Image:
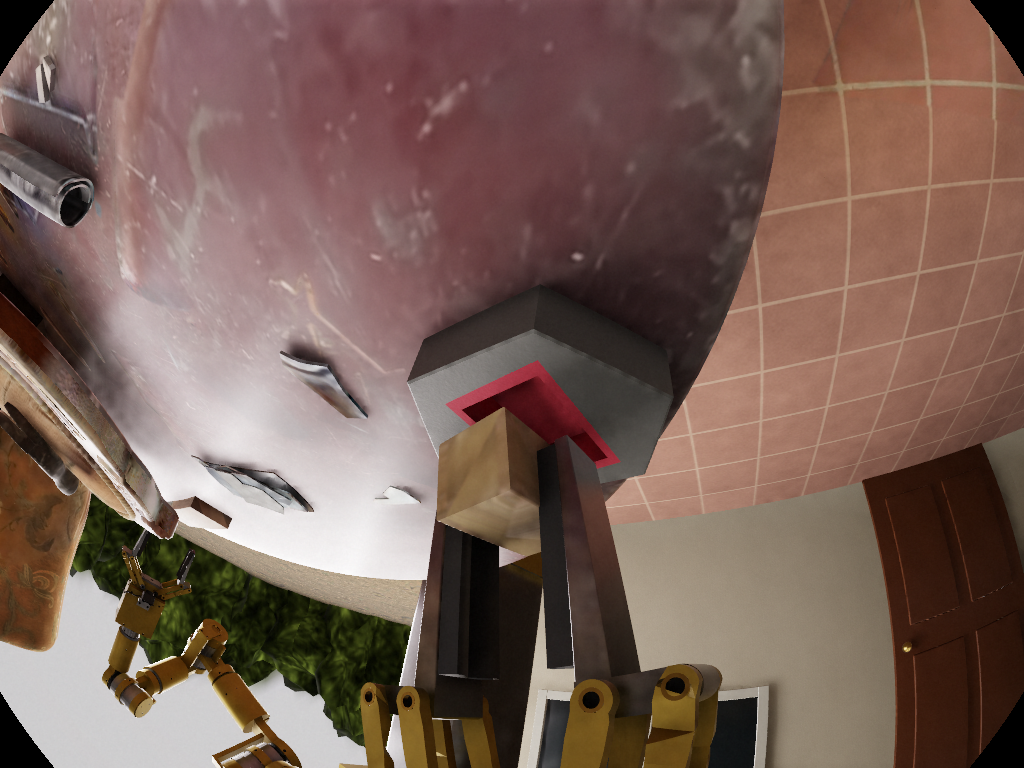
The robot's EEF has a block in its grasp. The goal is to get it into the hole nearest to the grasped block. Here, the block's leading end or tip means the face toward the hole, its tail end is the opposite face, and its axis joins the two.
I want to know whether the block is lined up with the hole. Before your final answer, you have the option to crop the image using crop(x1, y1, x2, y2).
crop(310, 240, 680, 610)
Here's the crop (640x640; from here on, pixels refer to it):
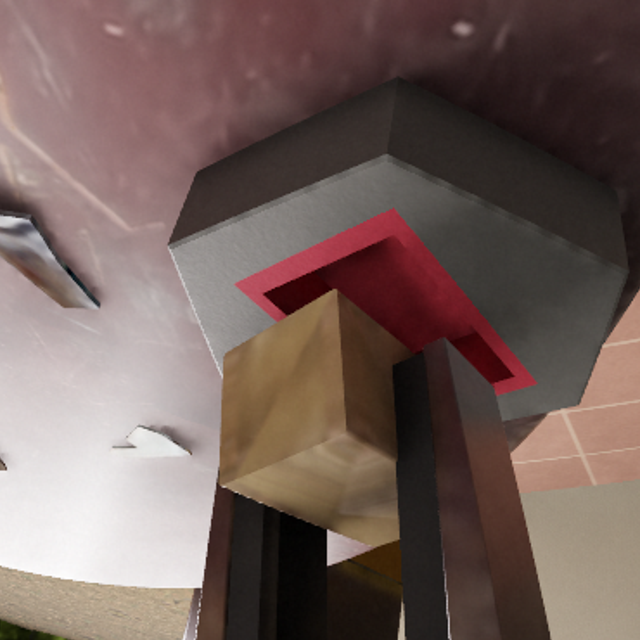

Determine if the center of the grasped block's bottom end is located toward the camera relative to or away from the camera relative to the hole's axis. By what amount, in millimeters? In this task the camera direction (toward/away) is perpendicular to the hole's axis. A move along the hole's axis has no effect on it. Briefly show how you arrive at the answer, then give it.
Leading end at (352, 376), hole at (395, 338)
Gap along the axis ≈ 13.3 mm
Pushed straight in, it lands at (360, 324)
Its miss has a component of 8.7 px toward the camera
Scale that way ≈ 2.5 px/mm
Offset = 8.7 / 2.5 = 3.5 mm
=> Toward, 3.5 mm

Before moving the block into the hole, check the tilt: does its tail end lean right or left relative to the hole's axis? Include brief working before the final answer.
Leading end at (352, 376)
20 mm back along its center line: (358, 462)
If it were straight, that would be at (338, 462)
The difference has a component of 20.3 px right
At about 5.13 px/mm, that's 20.3 / 5.13 = 4.0 mm
Its tail end leans asin(4.0 / 20) = 12° that way, so its leading end points left
=> Right

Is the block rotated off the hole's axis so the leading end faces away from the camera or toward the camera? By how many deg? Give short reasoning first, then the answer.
If it were straight, the block would be seen about 60° from end-on
It's seen about 59° from end-on
Its tail end leans 60 - 59 = 1° toward the camera, so its leading end points away from the camera
=> Away, 1 degree
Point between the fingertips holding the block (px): (355, 416)
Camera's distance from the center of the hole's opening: 16.0 cm
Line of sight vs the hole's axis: 57 degrees
